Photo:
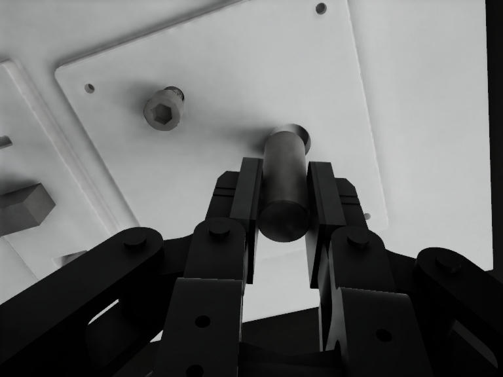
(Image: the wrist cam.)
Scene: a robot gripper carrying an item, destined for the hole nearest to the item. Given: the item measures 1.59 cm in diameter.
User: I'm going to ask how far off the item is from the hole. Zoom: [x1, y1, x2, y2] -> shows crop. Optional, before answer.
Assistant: [200, 80, 360, 240]
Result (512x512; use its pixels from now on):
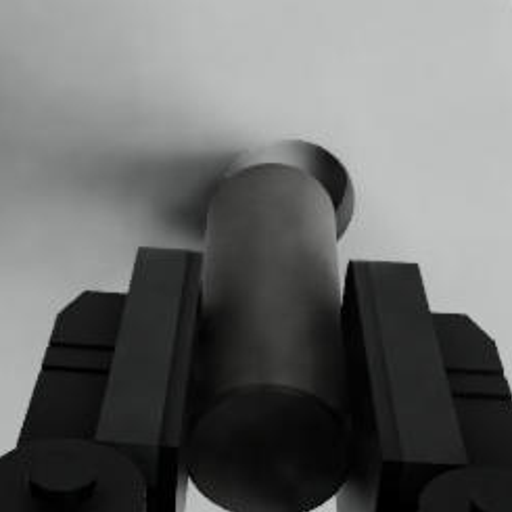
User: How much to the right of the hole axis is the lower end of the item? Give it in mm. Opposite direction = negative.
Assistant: -2
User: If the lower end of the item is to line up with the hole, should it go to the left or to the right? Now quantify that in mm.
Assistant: Right, 2 mm
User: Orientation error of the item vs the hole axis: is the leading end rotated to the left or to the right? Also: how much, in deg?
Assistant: Right, 4 degrees
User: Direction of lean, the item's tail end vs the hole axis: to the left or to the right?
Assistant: Left
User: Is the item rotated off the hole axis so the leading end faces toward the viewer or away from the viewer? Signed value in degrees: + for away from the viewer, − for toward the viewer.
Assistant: -1
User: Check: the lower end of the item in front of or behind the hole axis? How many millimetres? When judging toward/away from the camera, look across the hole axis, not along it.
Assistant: 0 mm
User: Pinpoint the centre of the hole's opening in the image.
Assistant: [285, 203]
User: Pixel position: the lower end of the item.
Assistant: [270, 219]
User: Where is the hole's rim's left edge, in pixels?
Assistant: [218, 214]
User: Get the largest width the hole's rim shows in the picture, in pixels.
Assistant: 136 px
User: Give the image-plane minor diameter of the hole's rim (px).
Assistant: 123 px
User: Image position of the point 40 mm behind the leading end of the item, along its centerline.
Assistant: [268, 401]
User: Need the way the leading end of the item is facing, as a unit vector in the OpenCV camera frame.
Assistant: [0.08, -0.54, 0.84]
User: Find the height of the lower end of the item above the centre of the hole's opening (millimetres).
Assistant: 3 mm
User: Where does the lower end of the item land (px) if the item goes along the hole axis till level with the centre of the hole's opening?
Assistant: [269, 208]
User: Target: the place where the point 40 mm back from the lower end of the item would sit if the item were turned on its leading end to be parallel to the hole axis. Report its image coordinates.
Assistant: [292, 389]
